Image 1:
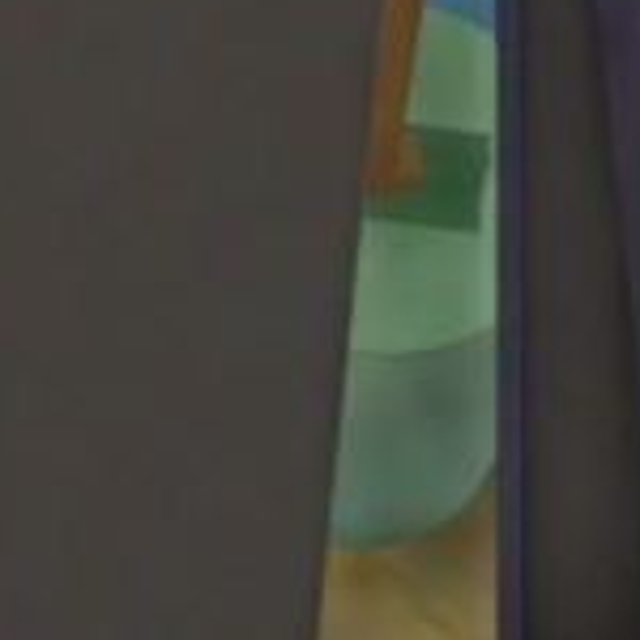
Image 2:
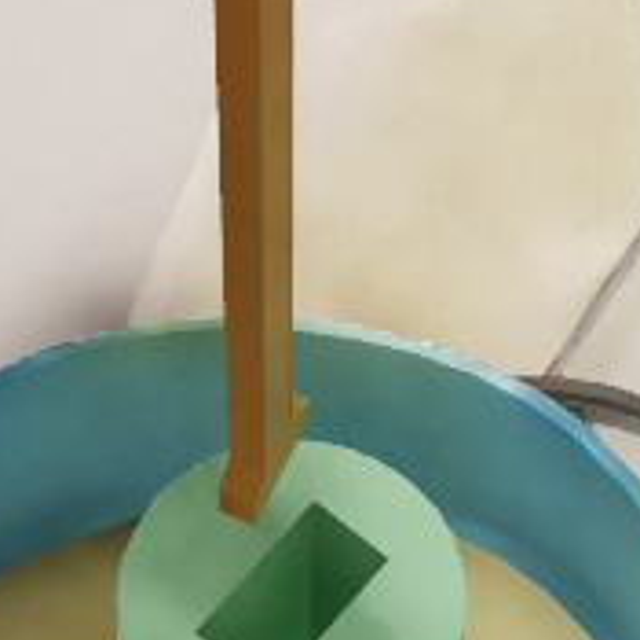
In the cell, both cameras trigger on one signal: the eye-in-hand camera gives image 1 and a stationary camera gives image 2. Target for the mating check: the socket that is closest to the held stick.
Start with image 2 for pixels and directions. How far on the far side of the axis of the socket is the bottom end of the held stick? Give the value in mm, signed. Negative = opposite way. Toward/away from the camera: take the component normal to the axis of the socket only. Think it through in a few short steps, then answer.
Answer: Image 2: bottom at (263, 465), socket at (292, 595)
Image 1: bottom at (349, 181), socket at (389, 171)
Let g be the gap along the axis, d the offset away from image 2's camera, and s the offset to the right in image 2
s ≈ -2.4 mm
In image 2 it looks 9.7 mm out along the axis: 0.41 g + 0.91 d + 0.01 s = 9.7
In image 1 it looks -1.1 mm out along the axis: 0.35 g - 0.61 d + 0.71 s = -1.1
Solving: g = 11.4 mm, d = 5.6 mm
Answer: 5.6

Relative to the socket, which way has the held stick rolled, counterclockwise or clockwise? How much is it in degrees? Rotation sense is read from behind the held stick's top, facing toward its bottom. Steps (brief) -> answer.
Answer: Across its bottom, its midline runs from (245, 457) to (281, 472)
Matched to the socket, that would run from (248, 454) to (279, 476)
So it's rolled about 15° counterclockwise
Answer: 15 degrees counterclockwise

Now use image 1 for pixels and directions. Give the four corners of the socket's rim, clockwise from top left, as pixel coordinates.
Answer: (297, 109), (492, 134), (483, 234), (284, 208)

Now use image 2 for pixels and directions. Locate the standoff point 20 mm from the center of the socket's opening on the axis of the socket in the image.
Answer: (295, 481)

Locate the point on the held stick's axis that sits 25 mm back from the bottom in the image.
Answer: (262, 299)

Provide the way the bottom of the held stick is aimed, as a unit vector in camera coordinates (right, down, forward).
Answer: [-0.03, 0.44, 0.90]

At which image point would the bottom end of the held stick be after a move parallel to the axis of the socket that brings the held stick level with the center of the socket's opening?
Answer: (263, 530)

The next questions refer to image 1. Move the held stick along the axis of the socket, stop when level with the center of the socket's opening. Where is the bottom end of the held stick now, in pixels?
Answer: (343, 234)

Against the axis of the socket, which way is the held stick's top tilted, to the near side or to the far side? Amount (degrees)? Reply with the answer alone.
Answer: 1 degree to the near side
